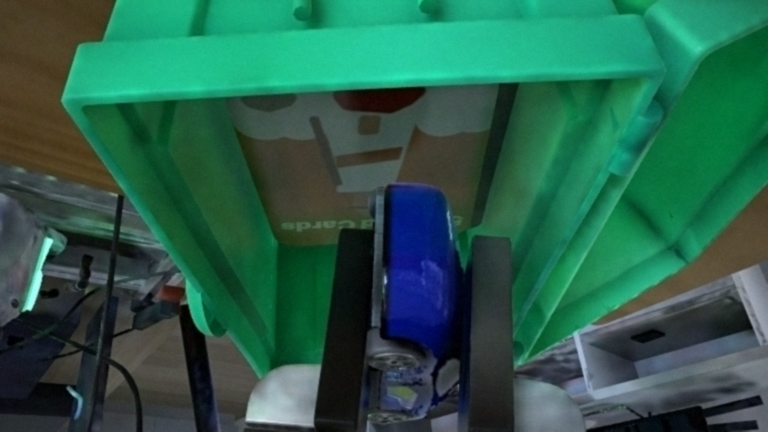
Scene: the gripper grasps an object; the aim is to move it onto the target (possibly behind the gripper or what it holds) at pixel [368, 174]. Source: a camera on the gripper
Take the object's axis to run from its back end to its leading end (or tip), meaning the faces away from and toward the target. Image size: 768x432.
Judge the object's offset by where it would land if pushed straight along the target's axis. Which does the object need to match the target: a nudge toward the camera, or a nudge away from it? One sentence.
It needs a nudge away from the camera.

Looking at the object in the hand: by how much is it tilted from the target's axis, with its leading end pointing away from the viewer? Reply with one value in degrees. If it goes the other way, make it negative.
0.4

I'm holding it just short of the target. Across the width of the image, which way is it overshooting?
To the right.

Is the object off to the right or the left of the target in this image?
The right

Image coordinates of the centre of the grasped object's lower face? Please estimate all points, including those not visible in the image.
(401,250)

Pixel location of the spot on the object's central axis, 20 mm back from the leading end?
(400,333)

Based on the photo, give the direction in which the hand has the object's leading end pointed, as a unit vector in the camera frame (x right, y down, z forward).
[0.03, -0.85, 0.52]

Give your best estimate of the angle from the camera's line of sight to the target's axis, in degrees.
54.8

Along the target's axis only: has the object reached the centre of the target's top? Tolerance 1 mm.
No

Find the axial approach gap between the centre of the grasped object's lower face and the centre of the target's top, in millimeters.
23.7

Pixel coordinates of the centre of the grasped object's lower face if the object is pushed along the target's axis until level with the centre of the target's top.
(393,166)

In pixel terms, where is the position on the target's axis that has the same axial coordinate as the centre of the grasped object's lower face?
(374,257)

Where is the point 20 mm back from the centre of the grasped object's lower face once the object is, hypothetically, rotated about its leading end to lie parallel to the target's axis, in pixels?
(409,332)

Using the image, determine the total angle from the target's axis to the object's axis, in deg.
5.8
